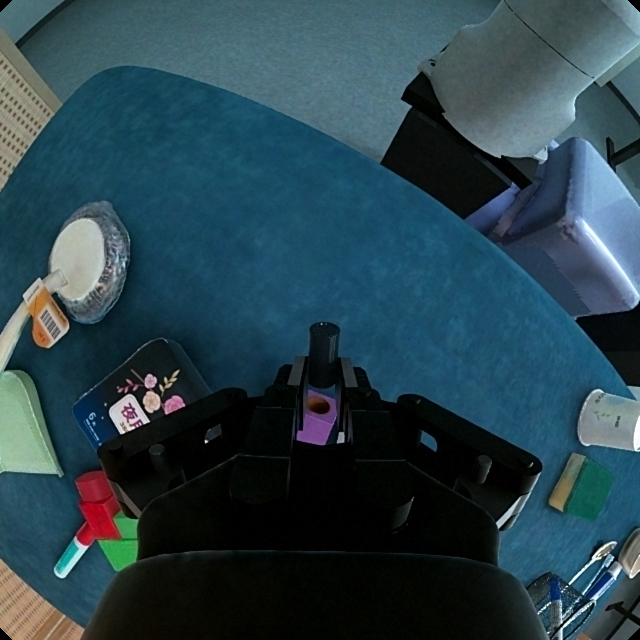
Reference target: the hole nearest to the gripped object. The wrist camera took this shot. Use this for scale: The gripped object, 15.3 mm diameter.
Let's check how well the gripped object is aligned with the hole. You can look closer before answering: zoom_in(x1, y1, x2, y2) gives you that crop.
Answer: zoom_in(200, 240, 430, 470)
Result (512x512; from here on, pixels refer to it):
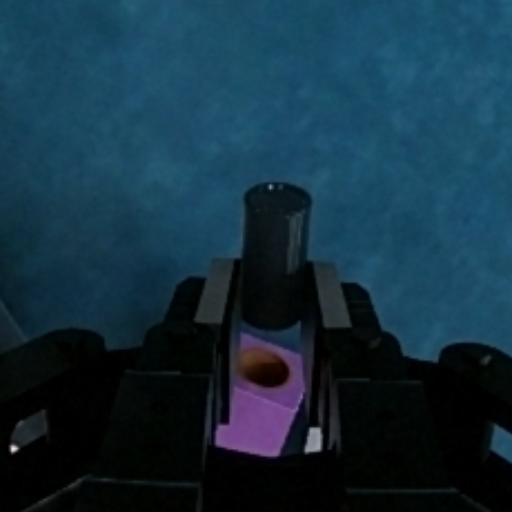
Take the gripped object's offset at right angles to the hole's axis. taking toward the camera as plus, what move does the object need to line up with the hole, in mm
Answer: -22 mm
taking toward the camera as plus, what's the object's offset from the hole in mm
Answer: +22 mm
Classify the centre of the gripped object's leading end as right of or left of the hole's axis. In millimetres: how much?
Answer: 3 mm left
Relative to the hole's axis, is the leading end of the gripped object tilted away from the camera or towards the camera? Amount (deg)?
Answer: 3° away
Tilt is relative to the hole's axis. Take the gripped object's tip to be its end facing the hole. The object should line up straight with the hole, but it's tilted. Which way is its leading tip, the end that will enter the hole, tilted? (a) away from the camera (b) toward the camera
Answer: a
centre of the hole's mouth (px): (263, 368)
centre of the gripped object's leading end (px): (270, 311)
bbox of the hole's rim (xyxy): [237, 350, 289, 387]
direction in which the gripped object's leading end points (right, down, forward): [-0.05, 0.89, 0.45]
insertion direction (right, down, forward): [-0.25, 0.87, 0.42]
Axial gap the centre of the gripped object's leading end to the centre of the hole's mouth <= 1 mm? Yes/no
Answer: no
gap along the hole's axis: 36 mm
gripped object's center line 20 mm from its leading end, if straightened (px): (292, 243)
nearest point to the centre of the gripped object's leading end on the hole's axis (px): (296, 270)
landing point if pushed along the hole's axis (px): (237, 412)
